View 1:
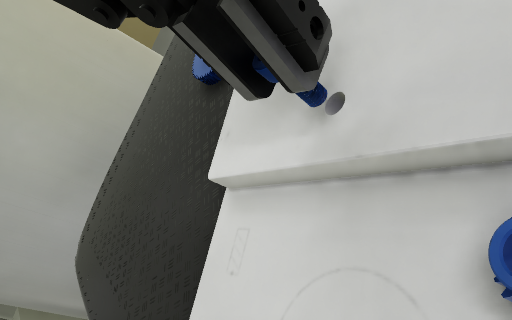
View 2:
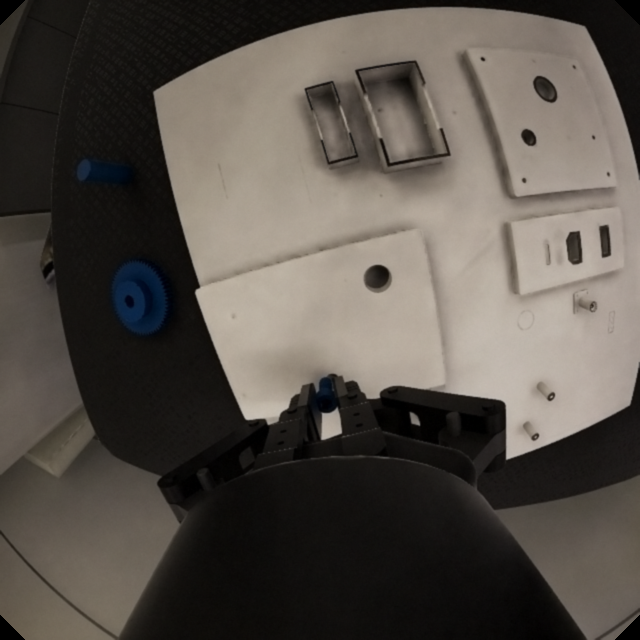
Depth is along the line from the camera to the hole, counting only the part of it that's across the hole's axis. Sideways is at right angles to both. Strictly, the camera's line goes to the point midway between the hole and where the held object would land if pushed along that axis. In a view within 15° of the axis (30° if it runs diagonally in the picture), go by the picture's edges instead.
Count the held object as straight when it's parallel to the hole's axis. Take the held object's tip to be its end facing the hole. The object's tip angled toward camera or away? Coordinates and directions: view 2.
away

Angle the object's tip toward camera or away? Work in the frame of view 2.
toward

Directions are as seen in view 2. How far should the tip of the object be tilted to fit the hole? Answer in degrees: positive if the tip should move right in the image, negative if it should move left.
+7°

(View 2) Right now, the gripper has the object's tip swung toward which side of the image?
Left

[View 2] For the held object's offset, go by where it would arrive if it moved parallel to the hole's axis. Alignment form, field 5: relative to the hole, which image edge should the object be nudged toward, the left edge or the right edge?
Right edge

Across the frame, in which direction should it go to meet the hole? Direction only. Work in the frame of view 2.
right

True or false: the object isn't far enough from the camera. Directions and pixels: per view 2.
False

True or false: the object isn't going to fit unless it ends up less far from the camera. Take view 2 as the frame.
True

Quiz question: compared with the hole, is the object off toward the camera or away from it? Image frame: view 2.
Away from it
